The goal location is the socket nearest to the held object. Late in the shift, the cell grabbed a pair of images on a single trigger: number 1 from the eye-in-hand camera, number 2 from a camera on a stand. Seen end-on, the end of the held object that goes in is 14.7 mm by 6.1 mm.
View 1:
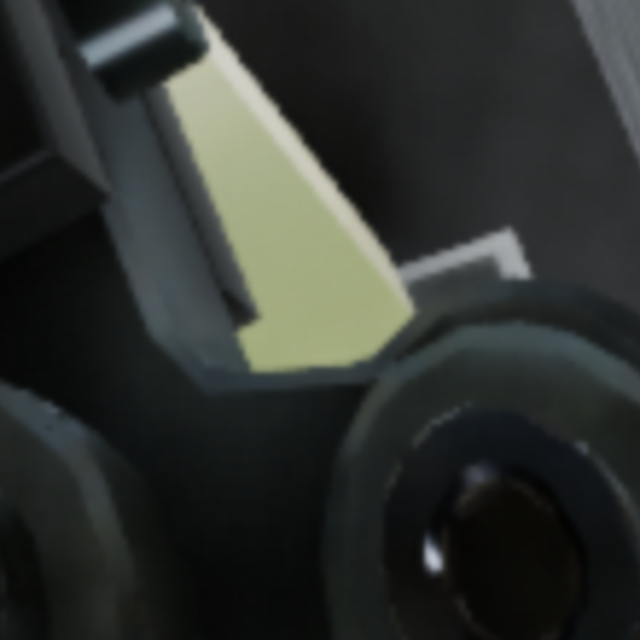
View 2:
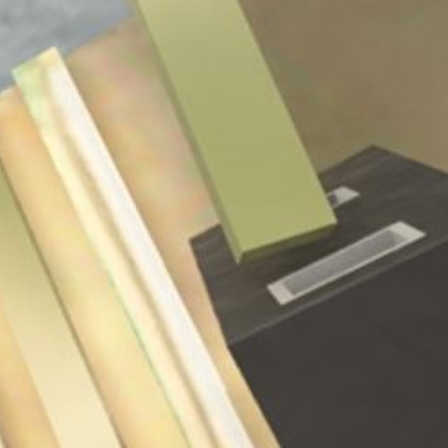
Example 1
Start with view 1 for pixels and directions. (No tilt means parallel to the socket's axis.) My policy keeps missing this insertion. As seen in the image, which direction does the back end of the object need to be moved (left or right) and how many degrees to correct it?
Right, 3 degrees

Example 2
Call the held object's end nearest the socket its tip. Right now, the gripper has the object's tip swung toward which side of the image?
Right

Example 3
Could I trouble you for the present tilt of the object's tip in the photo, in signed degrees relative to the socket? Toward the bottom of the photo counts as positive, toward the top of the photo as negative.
+26°

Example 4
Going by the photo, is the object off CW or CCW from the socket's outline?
It's off 10° CCW.

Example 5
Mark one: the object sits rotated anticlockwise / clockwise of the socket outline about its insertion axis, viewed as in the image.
anticlockwise

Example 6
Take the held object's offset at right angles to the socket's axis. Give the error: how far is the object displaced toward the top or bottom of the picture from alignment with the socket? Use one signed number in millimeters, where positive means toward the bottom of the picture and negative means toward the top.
-1 mm

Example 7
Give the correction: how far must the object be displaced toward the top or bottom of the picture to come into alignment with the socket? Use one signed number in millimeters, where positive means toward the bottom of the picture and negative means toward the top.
+1 mm

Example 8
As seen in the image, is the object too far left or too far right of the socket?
Too far left
